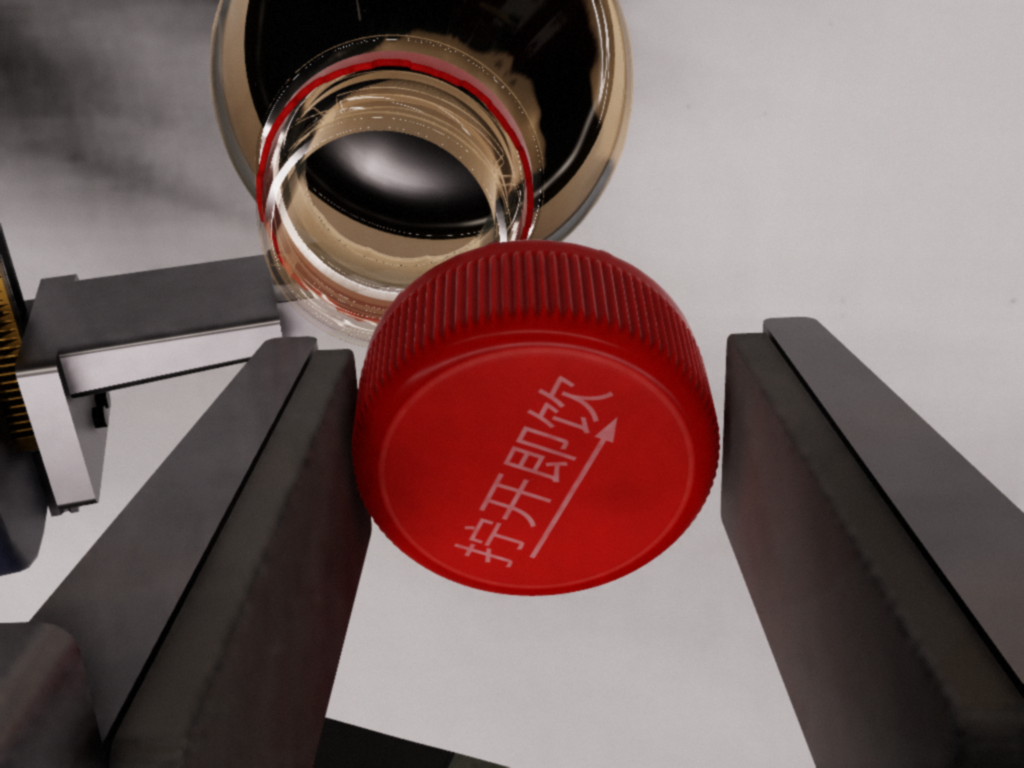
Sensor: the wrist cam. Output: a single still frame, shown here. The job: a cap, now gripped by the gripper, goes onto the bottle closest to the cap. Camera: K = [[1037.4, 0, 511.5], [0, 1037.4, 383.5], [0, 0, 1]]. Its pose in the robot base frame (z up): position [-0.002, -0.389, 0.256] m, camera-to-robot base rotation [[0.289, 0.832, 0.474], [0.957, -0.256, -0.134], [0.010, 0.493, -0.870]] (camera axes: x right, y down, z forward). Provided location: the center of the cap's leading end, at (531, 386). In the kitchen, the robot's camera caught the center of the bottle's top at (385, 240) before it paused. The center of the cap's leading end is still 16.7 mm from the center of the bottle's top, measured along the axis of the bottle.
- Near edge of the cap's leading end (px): (554, 236)
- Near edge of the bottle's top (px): (392, 113)
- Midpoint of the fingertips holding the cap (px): (542, 434)
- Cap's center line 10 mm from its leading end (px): (535, 458)
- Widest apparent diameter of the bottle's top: 257 px
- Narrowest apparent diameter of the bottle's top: 234 px
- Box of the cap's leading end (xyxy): [364, 236, 699, 510]
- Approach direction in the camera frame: [-0.01, -0.49, 0.87]
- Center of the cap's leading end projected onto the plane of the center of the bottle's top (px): (527, 306)
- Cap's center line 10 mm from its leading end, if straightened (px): (535, 447)
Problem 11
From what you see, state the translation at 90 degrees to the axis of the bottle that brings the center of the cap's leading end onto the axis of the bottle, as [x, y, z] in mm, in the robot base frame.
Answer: [-11.1, -11.4, 0.0]
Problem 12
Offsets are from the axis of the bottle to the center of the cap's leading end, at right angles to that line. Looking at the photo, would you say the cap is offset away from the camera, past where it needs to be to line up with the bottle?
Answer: Yes
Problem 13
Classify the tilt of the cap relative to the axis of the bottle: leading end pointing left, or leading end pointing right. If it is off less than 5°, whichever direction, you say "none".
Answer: none
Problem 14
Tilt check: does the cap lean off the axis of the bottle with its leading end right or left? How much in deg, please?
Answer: Left, 1°
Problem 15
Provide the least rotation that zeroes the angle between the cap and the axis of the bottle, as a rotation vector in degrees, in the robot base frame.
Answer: [-1, -6, 0]
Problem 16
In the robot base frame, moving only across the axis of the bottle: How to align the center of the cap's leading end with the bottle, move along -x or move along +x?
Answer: -x
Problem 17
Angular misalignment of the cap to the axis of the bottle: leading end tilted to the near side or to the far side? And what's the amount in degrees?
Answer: Near side, 6°
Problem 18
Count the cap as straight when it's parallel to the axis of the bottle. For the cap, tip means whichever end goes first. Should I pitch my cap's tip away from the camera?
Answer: Yes.
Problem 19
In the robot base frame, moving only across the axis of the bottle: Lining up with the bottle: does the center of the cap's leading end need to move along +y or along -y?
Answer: -y
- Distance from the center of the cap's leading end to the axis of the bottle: 15.9 mm
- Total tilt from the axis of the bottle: 6°
